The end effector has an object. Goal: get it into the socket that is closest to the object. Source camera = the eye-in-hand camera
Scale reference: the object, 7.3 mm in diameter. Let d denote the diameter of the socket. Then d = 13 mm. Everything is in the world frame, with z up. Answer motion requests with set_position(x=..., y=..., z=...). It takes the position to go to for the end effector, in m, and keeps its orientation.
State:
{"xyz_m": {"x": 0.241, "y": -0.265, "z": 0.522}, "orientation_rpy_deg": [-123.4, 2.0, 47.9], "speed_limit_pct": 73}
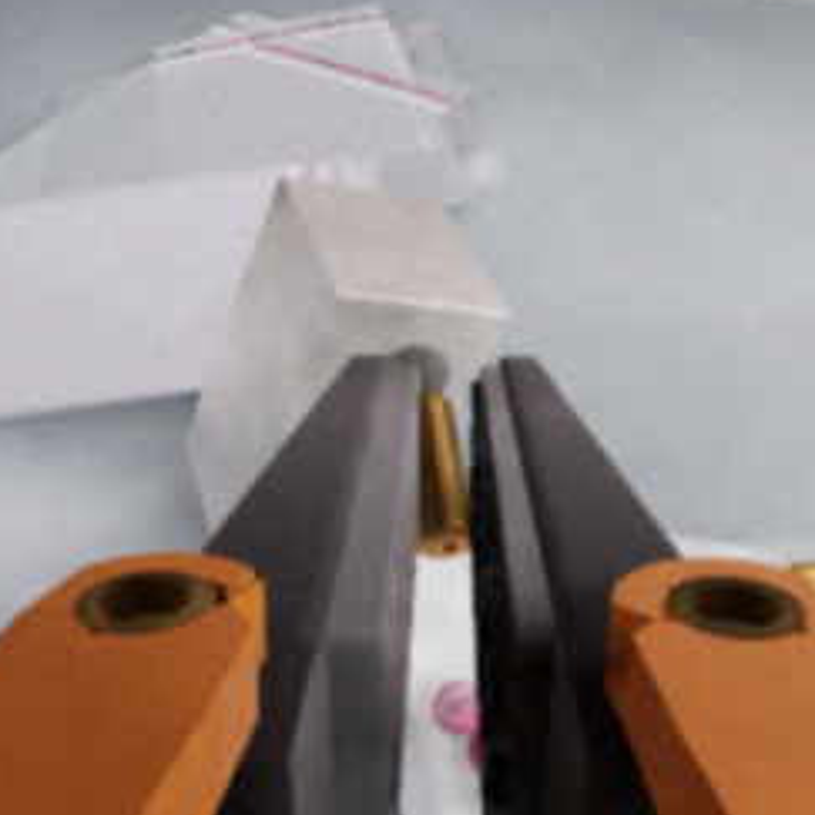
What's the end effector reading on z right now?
0.522 m
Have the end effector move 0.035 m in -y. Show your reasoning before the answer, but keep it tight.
Now at {"x": 0.241, "y": -0.265, "z": 0.522}
Move by {"x": 0.000, "y": -0.035, "z": 0.000}
x: 0.241 + 0.000 = 0.241
y: -0.265 - 0.035 = -0.300
z: 0.522 + 0.000 = 0.522
Answer: set_position(x=0.241, y=-0.300, z=0.522)
